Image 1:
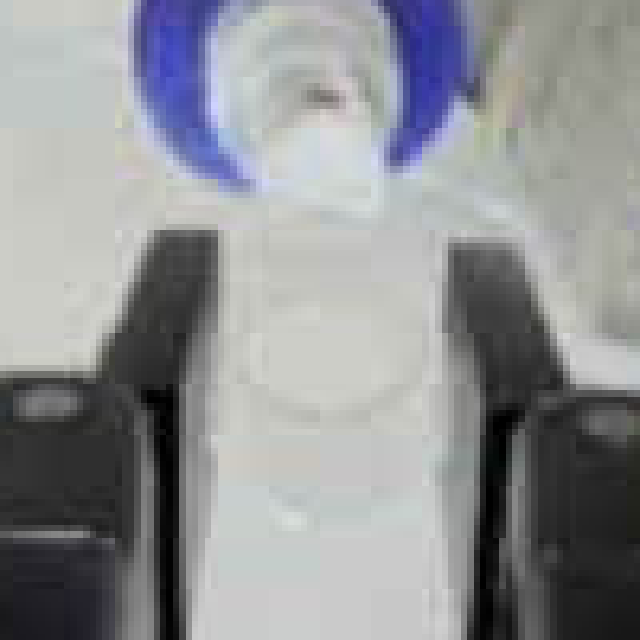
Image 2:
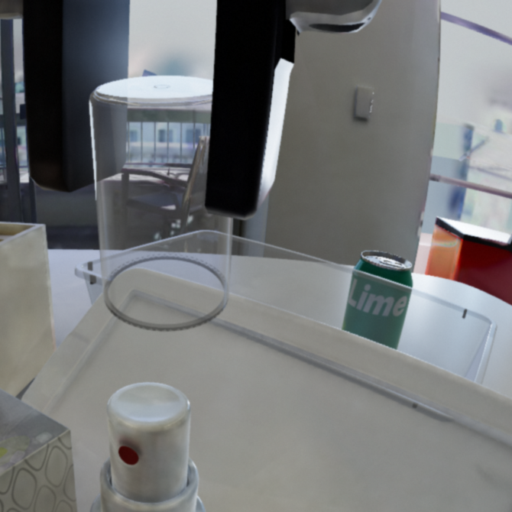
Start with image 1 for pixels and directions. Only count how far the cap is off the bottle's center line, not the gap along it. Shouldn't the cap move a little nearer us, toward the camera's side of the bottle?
Yes
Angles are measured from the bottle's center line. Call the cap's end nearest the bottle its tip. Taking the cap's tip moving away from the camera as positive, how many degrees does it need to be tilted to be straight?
-15°
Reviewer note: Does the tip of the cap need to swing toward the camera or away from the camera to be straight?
The tip needs to swing 15° toward the camera.
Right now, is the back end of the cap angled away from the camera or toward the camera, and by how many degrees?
Toward the camera, 15 degrees
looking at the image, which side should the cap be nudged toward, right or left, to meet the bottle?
right
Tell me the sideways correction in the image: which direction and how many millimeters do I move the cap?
Right, 1 mm
